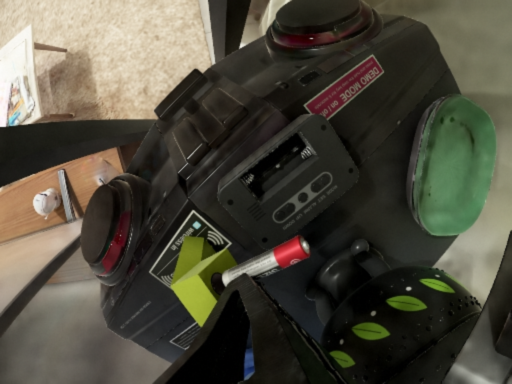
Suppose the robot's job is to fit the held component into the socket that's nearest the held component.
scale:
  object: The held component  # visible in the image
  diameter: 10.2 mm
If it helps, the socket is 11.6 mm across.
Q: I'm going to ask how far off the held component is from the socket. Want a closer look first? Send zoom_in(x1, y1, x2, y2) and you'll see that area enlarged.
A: zoom_in(210, 210, 340, 340)
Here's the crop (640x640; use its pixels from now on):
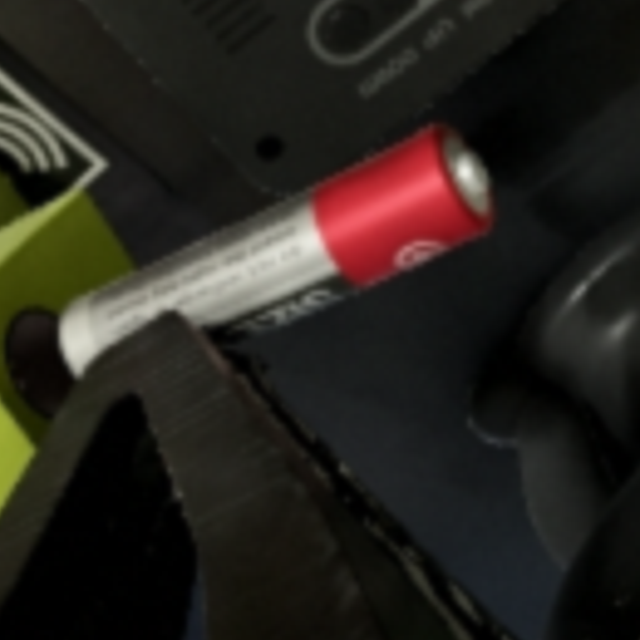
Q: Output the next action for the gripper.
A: Shift the held component 3 mm farther from the camera. Then push it straight in.
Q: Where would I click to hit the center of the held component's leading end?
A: (91, 347)
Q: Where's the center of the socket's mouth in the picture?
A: (49, 364)
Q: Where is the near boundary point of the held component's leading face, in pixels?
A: (62, 359)
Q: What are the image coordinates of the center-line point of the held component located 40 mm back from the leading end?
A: (434, 191)
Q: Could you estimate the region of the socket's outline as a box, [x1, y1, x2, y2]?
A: [9, 314, 88, 415]
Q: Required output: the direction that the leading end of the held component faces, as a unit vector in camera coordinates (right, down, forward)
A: [-0.79, 0.50, 0.36]
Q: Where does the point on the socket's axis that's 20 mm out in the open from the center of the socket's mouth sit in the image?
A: (191, 304)
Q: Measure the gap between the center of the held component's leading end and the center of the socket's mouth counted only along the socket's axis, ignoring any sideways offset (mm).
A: 9 mm
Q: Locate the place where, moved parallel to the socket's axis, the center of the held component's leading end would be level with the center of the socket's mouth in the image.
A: (33, 371)
